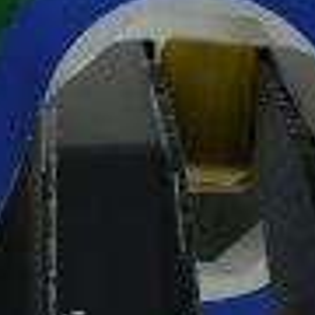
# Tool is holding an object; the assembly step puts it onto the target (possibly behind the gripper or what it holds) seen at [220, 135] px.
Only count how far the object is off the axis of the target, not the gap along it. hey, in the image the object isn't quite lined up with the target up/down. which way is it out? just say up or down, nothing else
down
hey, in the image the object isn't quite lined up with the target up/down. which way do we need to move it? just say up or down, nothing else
up
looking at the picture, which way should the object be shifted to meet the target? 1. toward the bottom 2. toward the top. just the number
2
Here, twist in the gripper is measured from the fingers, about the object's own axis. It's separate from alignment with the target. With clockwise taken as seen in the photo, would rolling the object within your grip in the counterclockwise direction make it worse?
No
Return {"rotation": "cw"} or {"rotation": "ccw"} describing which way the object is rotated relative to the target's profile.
{"rotation": "cw"}
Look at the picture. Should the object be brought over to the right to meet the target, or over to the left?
right
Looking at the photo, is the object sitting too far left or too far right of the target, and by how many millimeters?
Too far left, 5 mm
